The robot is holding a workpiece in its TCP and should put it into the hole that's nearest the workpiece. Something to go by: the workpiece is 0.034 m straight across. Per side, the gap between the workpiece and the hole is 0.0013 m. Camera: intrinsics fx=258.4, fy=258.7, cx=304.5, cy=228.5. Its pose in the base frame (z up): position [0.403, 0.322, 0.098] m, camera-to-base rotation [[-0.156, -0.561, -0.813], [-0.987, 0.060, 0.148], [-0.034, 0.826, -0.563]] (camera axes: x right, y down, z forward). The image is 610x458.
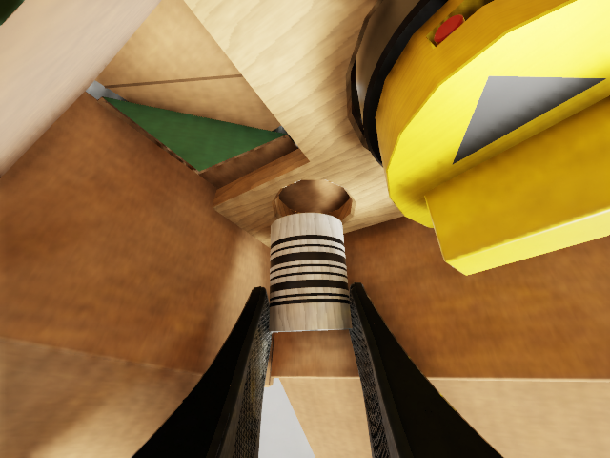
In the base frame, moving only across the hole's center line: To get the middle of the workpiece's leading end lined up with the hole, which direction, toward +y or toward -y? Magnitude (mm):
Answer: 3.8 mm -y

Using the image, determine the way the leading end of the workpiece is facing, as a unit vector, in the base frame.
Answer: [0.23, 0.03, -0.97]

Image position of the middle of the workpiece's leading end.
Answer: (306, 227)

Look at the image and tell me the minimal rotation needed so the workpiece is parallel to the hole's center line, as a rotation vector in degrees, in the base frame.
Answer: [-2, 13, 0]

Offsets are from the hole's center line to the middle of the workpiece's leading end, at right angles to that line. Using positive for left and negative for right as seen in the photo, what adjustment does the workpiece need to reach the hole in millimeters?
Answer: -3.2 mm

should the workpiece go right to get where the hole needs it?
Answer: yes

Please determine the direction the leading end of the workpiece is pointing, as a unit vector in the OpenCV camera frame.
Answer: [-0.04, -0.93, 0.37]

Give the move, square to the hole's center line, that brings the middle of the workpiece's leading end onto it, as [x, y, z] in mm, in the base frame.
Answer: [3.1, -3.8, 0.0]

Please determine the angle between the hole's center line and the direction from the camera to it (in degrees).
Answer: 51.3

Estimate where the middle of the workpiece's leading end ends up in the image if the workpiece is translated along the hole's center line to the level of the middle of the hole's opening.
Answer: (306, 213)

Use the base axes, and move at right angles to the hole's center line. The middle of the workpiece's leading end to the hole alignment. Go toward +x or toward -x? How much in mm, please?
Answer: 3.1 mm +x

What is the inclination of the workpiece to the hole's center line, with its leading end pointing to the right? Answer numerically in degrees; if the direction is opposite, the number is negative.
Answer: -4.0

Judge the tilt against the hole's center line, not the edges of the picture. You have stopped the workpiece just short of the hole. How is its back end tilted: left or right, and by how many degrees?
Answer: Right, 4.0°

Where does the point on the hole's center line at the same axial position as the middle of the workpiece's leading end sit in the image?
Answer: (313, 223)

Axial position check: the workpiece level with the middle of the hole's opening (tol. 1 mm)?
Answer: no

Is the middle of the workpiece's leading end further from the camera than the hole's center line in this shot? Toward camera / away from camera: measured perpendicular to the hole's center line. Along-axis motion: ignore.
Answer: yes

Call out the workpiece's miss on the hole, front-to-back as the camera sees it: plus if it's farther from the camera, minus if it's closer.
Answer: +3.7 mm

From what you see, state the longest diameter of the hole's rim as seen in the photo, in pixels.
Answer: 80

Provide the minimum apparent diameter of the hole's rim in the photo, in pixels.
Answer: 51

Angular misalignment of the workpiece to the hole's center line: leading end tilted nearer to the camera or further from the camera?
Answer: nearer

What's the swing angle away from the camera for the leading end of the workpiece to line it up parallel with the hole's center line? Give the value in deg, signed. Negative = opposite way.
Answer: +12.7

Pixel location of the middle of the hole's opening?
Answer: (313, 209)
